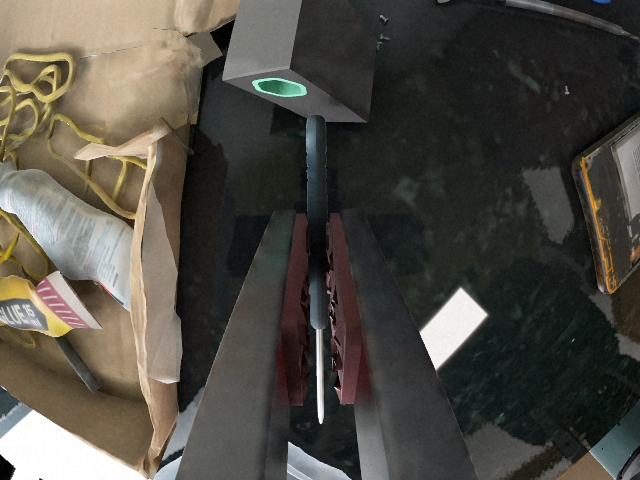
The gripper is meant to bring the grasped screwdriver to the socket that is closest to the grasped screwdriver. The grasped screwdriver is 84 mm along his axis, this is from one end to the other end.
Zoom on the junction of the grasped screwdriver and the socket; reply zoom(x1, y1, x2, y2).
zoom(210, 30, 450, 270)
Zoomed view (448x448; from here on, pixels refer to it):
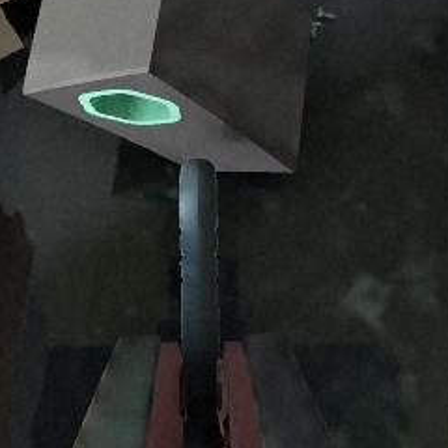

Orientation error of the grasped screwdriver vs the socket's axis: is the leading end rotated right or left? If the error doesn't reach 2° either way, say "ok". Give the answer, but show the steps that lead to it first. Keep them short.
Leading end at (197, 161)
30 mm back along its center line: (201, 394)
If it were straight, that would be at (168, 391)
The difference has a component of 31.5 px right
At about 7.77 px/mm, that's 31.5 / 7.77 = 4.1 mm
Its rear end leans asin(4.1 / 30) = 8° that way, so its leading end points left
Final answer: left

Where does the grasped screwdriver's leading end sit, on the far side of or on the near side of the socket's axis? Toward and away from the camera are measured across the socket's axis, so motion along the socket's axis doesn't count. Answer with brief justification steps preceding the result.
Leading end at (197, 161), socket at (130, 108)
Gap along the axis ≈ 5.2 mm
Pushed straight in, it lands at (203, 123)
Its miss has a component of 6.0 px to the far side
Scale that way ≈ 2.35 px/mm
Offset = 6.0 / 2.35 = 2.6 mm
Final answer: far side
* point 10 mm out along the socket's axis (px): (118, 184)
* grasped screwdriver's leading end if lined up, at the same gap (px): (124, 147)
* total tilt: 8°
